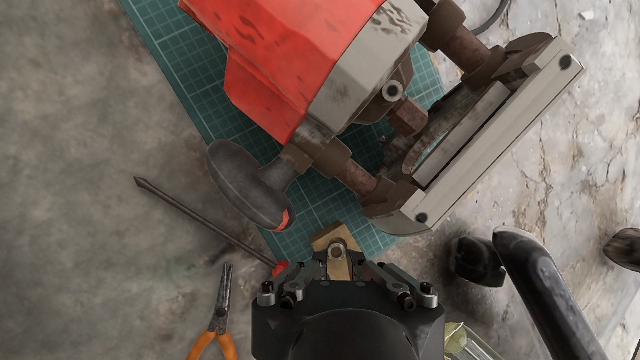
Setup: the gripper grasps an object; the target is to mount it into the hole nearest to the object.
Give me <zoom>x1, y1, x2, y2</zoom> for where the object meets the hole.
<zoom>290, 190, 390, 290</zoom>
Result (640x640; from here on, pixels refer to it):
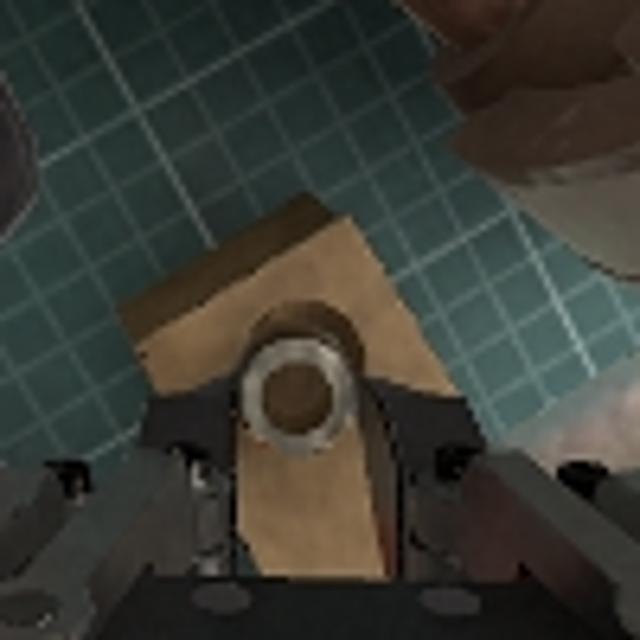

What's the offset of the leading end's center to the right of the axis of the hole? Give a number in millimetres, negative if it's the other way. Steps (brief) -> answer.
Leading end at x=292, y=382, hole at x=304, y=363
Gap along the axis ≈ 6.2 mm
Pushed straight in, it lands at x=289, y=379
Its miss has a component of 15.7 px to the left
Scale that way ≈ 6.24 px/mm
Offset = 15.7 / 6.24 = 2.5 mm
=> -2.5

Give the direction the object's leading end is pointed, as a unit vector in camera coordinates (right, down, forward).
[0.02, 0.12, 0.99]
